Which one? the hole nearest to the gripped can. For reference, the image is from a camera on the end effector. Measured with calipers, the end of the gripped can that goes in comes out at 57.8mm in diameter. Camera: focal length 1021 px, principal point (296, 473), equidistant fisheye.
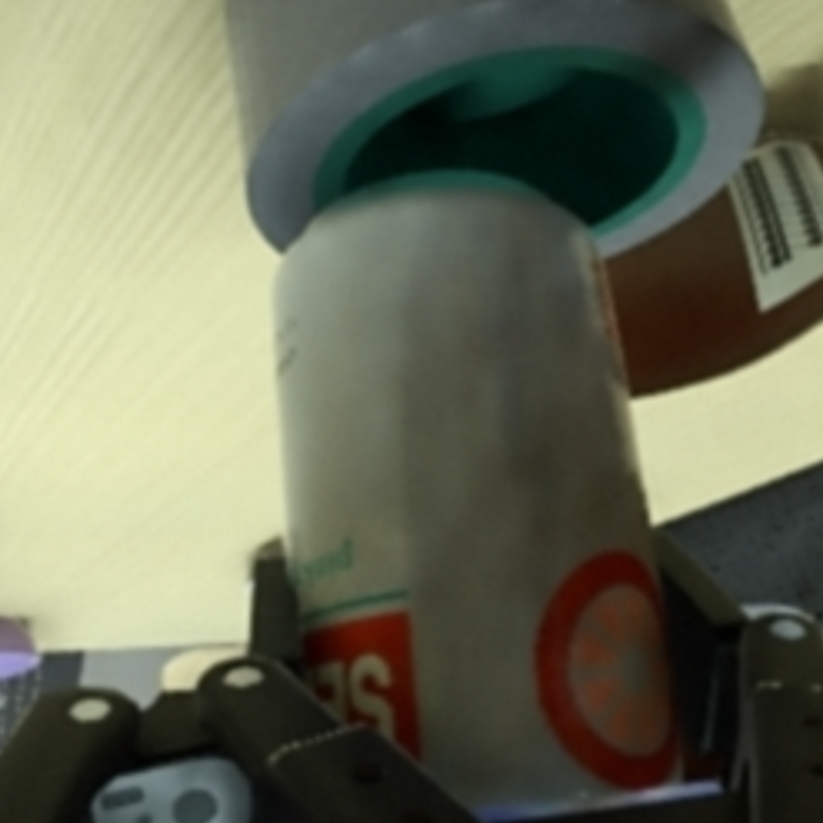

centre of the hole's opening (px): (512, 174)
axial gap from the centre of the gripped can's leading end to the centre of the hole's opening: 8 mm
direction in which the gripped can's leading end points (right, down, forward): [-0.06, -0.95, 0.30]
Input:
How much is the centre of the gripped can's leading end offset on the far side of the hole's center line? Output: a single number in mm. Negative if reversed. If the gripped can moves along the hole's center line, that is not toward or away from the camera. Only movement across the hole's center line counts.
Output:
3
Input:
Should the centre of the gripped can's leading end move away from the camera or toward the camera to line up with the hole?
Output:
toward
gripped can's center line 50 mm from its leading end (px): (465, 517)
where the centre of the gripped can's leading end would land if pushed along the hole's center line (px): (422, 204)
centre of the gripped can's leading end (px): (430, 241)
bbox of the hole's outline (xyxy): [341, 67, 678, 257]
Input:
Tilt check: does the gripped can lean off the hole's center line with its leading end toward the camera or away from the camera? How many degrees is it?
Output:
away, 2 degrees
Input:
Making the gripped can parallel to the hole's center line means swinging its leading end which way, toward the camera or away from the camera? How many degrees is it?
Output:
toward, 2 degrees
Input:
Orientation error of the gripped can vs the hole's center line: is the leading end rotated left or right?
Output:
right
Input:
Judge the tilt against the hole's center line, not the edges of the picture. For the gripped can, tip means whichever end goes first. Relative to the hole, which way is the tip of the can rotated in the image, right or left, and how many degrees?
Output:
Right, 3 degrees
